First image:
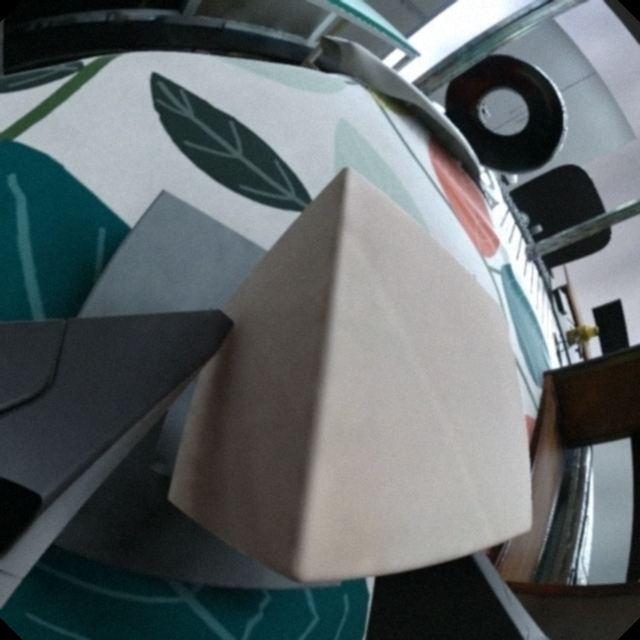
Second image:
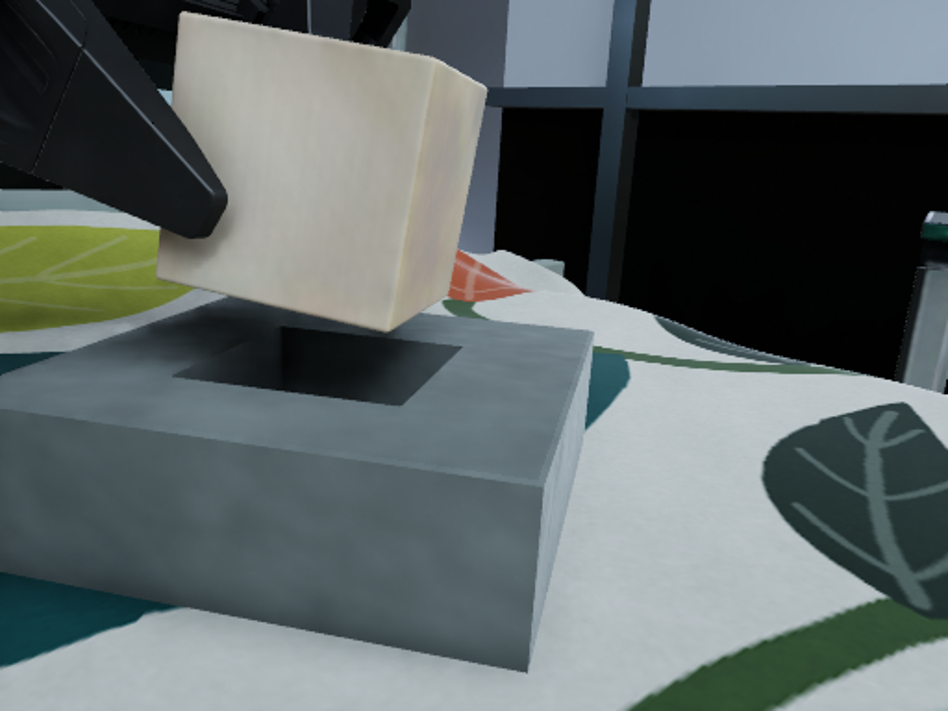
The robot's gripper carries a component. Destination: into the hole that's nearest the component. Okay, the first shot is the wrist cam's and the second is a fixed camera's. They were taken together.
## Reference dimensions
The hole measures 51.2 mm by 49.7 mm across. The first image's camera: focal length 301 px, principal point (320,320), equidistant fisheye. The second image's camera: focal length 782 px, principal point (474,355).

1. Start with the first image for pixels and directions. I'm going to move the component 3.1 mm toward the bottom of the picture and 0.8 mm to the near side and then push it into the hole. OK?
Not yet. That move goes the wrong way. Tilt the component's back end 7 degrees toward the bottom of the picture, pivoting on its leading end. Move the component 3.1 mm toward the top of the picture and 0.8 mm to the near side. Then push it straight in.
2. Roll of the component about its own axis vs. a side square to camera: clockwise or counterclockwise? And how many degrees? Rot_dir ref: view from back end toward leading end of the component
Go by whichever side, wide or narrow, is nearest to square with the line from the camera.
26 degrees clockwise
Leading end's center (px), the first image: (283,426)
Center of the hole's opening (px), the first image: (254,415)
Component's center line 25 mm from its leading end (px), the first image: (348,410)
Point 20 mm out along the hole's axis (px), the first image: (287,414)
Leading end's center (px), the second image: (317,289)
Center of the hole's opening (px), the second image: (331,360)
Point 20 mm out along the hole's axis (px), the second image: (332,274)
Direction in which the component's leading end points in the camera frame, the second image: [-0.19, 0.95, 0.26]
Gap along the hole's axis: 16.7 mm
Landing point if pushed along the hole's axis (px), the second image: (317,360)
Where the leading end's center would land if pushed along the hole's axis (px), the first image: (256,425)
